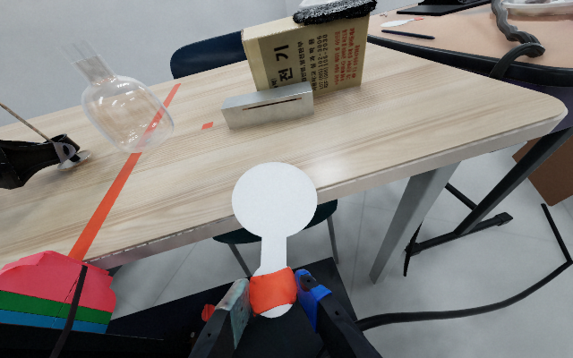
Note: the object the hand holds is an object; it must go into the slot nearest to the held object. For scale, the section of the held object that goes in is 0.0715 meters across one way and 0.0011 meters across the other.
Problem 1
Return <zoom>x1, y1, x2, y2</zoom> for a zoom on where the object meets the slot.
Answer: <zoom>140, 18, 480, 358</zoom>
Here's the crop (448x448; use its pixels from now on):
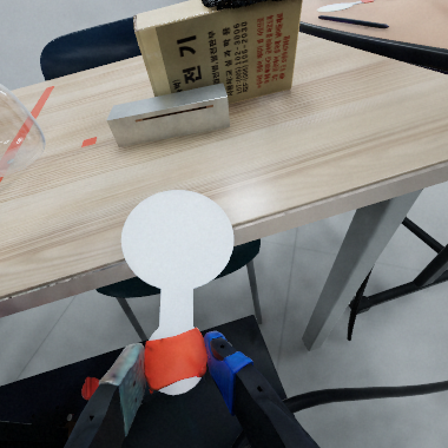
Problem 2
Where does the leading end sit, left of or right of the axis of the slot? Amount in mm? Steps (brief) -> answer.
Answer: Leading end at [179, 190], slot at [173, 113]
Gap along the axis ≈ 130.6 mm
Pushed straight in, it lands at [180, 112]
Its miss has a component of 7.0 px right
Scale that way ≈ 0.92 px/mm
Offset = 7.0 / 0.92 = 7.6 mm
Answer: right, 7.6 mm
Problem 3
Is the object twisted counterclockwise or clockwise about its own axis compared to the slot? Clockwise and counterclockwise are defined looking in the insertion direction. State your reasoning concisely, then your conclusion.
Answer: Across its leading end, its midline runs from [165, 189] to [192, 190]
Matched to the slot, that would run from [166, 191] to [192, 188]
So it's rolled about 13° clockwise
Answer: clockwise
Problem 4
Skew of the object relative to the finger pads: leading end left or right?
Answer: right
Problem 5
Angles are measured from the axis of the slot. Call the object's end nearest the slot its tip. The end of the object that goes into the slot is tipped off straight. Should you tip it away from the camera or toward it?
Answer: away
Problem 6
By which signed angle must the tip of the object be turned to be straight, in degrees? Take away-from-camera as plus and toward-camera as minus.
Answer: +12°
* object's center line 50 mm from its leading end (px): [177, 255]
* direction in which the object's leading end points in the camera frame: [-0.01, -0.84, 0.54]
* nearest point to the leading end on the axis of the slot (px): [168, 191]
